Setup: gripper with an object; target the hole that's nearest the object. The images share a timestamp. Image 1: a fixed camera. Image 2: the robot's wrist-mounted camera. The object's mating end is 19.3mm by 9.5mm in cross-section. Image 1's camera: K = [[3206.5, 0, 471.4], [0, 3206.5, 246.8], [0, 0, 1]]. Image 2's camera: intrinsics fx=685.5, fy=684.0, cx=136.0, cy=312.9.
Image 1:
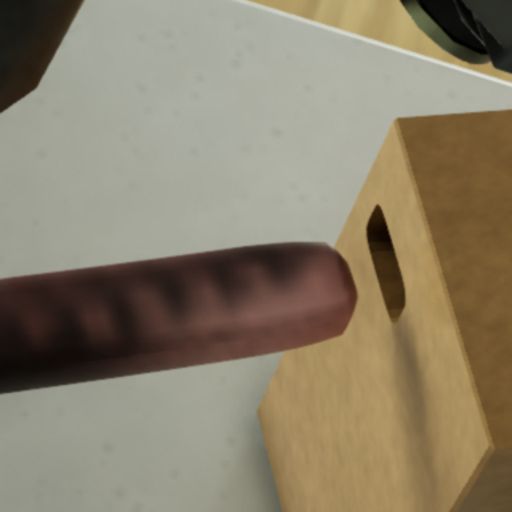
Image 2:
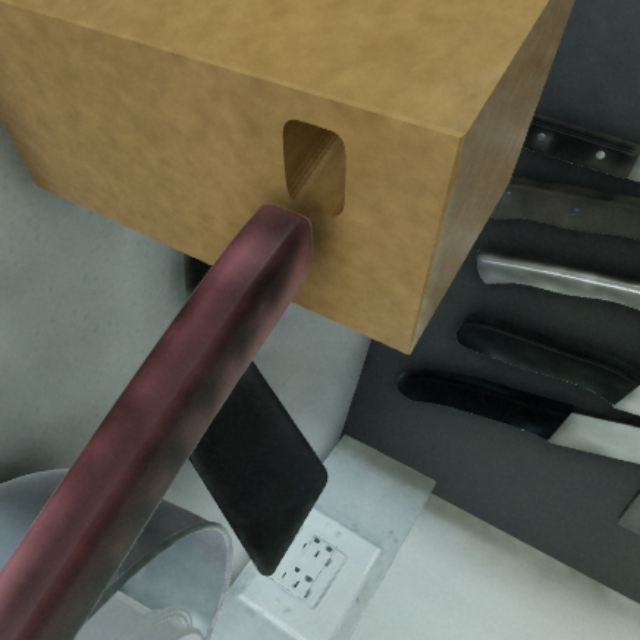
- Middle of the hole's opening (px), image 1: [385, 264]
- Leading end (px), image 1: [348, 284]
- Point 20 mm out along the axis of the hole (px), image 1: [278, 274]
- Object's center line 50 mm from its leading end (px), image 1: [73, 333]
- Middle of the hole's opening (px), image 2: [314, 170]
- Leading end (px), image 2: [296, 224]
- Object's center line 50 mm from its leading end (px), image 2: [118, 480]
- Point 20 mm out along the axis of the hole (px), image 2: [250, 261]
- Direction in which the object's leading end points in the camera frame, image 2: [0.58, -0.79, 0.22]
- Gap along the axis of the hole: 8.2 mm
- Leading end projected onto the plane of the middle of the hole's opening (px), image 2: [320, 188]
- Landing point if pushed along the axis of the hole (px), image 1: [393, 280]
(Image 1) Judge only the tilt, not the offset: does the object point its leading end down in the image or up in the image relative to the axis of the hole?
Up
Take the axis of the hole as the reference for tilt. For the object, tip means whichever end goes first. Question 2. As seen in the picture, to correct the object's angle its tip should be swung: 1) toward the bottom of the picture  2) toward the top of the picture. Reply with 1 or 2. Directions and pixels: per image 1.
1
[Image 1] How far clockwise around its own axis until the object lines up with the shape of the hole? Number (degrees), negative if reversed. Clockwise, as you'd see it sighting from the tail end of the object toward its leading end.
0
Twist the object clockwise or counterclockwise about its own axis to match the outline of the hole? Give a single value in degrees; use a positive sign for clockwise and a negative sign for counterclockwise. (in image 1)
0
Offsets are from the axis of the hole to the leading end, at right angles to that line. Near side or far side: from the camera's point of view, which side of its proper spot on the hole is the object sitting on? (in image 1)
Near side
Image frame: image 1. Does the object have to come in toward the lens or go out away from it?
out
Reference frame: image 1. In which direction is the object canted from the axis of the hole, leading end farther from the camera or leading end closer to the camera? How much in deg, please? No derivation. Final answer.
0°
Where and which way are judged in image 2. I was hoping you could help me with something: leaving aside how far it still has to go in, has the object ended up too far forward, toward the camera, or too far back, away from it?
back
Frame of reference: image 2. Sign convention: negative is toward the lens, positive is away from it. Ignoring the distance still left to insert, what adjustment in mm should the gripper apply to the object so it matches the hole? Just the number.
-3.2
